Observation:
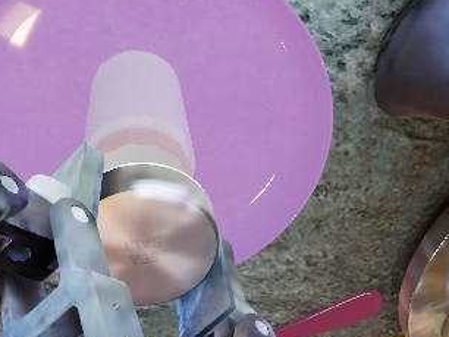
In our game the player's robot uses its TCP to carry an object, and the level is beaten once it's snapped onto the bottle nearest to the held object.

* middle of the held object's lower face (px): (141, 224)
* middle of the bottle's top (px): (138, 187)
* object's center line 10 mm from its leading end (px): (142, 243)
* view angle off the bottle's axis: 32°
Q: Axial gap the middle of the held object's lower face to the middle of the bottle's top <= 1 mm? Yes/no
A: no
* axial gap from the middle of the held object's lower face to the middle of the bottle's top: 3.21 cm
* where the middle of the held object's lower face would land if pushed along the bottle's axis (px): (139, 172)
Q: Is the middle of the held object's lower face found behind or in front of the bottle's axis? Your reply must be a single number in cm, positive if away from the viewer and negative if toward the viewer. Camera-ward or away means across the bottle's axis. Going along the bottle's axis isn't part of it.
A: -0.63
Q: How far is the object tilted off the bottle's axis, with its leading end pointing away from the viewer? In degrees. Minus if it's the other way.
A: 1
